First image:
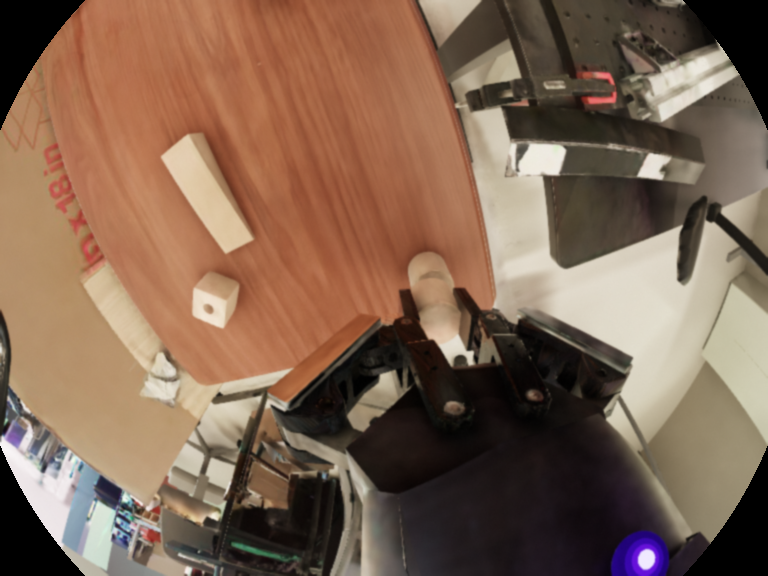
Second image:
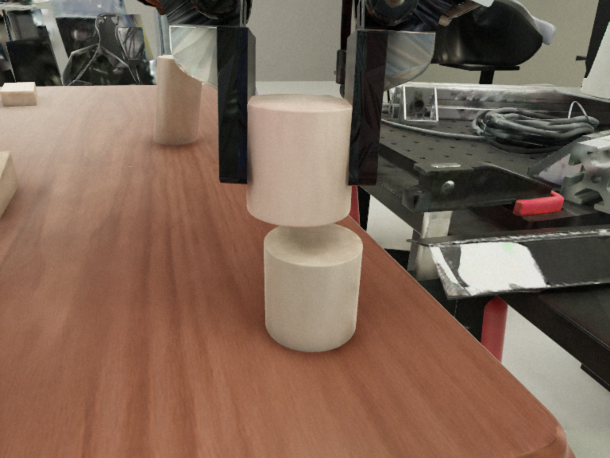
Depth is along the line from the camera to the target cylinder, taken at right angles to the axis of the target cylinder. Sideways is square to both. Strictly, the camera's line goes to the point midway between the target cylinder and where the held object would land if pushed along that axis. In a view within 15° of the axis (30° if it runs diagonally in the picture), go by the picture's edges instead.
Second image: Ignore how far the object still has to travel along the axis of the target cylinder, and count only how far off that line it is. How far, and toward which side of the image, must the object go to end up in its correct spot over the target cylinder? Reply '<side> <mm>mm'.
right 4.5mm
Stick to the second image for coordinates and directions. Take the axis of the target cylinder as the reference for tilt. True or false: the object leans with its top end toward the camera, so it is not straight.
False
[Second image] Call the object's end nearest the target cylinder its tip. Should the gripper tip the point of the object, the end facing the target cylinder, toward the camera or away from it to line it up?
Away from it
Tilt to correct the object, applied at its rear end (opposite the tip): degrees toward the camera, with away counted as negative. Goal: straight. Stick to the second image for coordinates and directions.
2°
